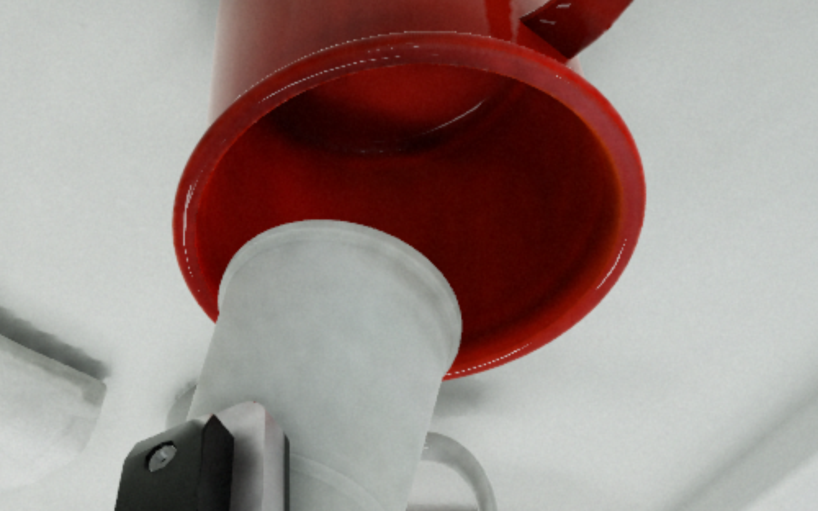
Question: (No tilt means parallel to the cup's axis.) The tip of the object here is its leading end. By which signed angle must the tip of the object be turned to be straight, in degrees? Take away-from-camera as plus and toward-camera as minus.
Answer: -4°
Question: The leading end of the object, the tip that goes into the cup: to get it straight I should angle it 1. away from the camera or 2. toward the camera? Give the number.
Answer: 2
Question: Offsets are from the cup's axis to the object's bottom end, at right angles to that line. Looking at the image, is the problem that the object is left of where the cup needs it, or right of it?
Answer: It's left of it.
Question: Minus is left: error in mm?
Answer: -13 mm
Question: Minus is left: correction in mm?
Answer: 13 mm
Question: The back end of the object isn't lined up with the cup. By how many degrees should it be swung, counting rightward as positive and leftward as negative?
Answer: +13°
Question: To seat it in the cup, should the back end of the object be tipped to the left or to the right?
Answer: right
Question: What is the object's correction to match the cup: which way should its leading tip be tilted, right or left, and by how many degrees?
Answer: Left, 13 degrees
